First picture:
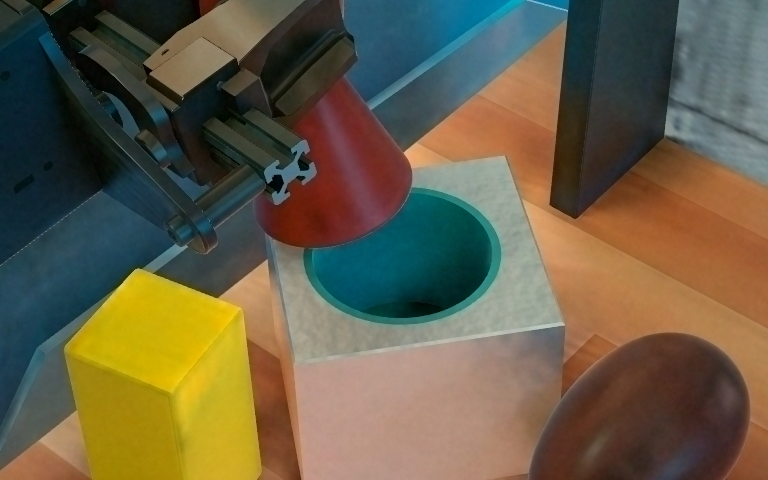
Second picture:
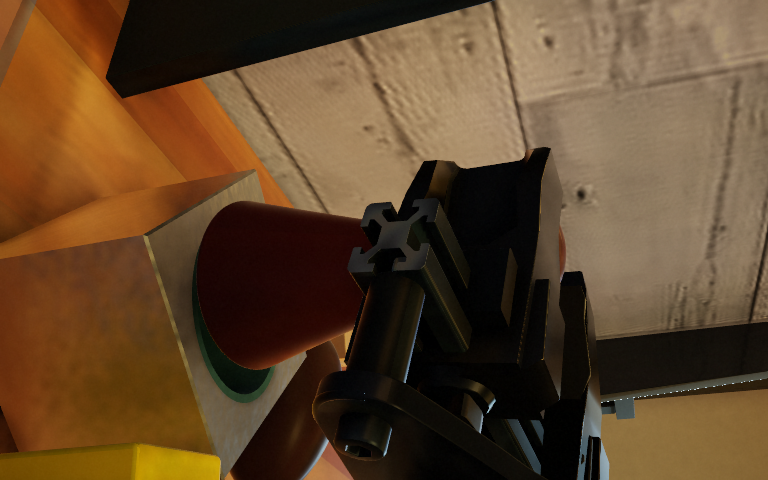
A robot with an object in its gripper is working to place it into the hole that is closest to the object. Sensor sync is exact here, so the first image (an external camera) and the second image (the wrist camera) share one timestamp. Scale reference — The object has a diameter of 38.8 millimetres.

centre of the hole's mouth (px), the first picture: (402, 253)
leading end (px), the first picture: (333, 193)
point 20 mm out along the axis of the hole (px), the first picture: (400, 190)
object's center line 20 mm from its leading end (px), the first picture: (312, 129)
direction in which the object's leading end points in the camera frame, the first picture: [0.22, 0.72, 0.66]
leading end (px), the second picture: (251, 284)
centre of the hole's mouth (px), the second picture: (240, 309)
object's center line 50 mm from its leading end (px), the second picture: (452, 258)
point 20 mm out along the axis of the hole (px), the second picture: (313, 299)
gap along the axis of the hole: 12.2 mm
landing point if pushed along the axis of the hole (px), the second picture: (204, 291)
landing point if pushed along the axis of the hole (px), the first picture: (335, 230)
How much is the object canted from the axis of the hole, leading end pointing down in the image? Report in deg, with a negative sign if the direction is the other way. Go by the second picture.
-1
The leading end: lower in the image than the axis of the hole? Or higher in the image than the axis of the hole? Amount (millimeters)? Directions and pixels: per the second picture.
higher, 5.6 mm
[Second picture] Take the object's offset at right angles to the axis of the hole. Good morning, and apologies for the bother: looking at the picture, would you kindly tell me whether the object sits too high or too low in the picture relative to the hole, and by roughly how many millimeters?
Too high, by 5.6 mm
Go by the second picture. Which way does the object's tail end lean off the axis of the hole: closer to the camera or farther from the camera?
closer
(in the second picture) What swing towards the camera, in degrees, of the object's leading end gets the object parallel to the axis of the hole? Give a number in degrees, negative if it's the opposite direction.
+11
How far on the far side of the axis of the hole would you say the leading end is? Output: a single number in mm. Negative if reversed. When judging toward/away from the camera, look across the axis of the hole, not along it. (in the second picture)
-17.1
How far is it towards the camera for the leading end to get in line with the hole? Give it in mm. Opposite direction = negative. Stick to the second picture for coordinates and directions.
-17.1
